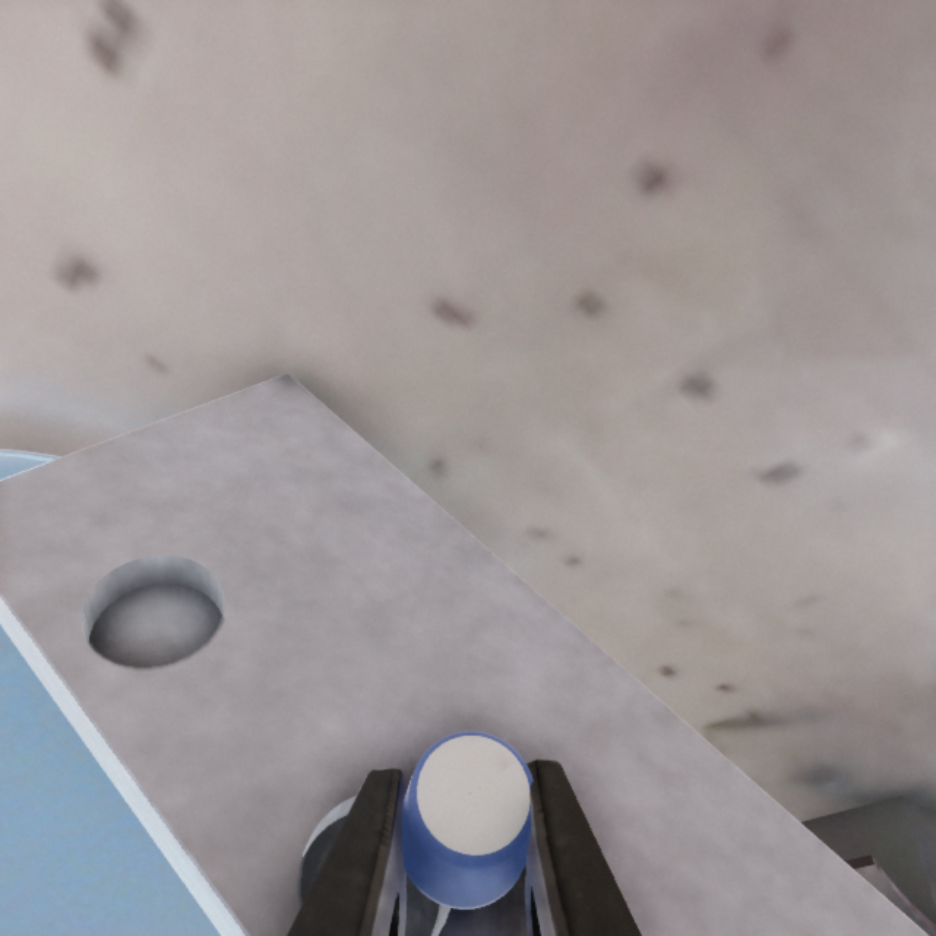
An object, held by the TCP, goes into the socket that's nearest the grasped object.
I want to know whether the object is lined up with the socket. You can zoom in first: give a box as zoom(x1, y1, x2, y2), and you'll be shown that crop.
zoom(170, 486, 620, 936)
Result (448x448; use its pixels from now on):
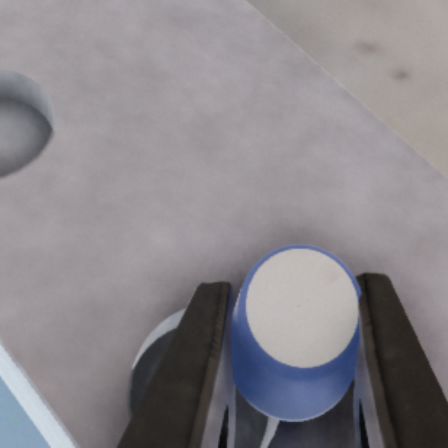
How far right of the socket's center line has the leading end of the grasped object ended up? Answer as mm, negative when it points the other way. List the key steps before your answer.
Leading end at [292, 343], socket at [208, 386]
Gap along the axis ≈ 9.2 mm
Pushed straight in, it lands at [277, 362]
Its miss has a component of 67.6 px right
Scale that way ≈ 6.34 px/mm
Offset = 67.6 / 6.34 = 10.7 mm
Answer: +10.7
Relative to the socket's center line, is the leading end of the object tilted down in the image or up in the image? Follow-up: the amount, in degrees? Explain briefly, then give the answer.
Leading end at [292, 343]
10 mm back along its center line: [298, 319]
If it were straight, that would be at [310, 321]
The difference has a component of 1.2 px up in the image
At about 7.74 px/mm, that's 1.2 / 7.74 = 0.2 mm
Its tail end leans asin(0.2 / 10) = 1° that way, so its leading end points down in the image
Answer: Down, 1 deg
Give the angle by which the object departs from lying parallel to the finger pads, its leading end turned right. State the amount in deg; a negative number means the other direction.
-6
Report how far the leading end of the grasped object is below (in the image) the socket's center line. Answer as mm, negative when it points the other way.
-4.1
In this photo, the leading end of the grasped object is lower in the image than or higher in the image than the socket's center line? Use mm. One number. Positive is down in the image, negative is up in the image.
-4.1
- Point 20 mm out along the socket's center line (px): [234, 345]
